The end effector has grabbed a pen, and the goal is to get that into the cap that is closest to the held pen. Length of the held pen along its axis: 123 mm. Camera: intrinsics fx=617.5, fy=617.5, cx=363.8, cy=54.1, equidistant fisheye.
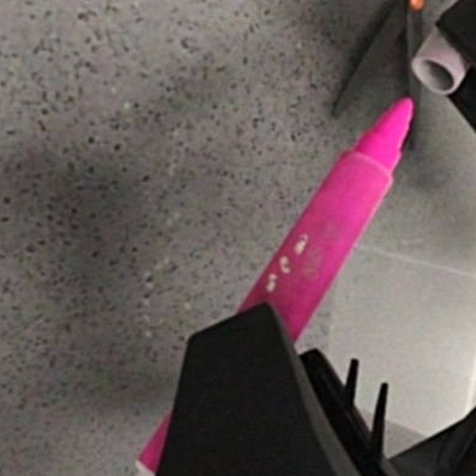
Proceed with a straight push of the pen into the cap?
No. Tilt the pen's tail end 2.3 degrees to the left, pivoting on its leading end. Move the pen 2.4 mm to the right. Then slide it straight in.
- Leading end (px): (408, 99)
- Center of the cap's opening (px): (434, 75)
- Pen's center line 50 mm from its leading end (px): (317, 247)
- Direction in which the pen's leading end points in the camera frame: [0.47, -0.68, 0.57]
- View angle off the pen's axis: 56.9 degrees
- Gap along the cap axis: 10.7 mm
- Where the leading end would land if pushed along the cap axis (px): (426, 73)
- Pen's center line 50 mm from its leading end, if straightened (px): (309, 244)
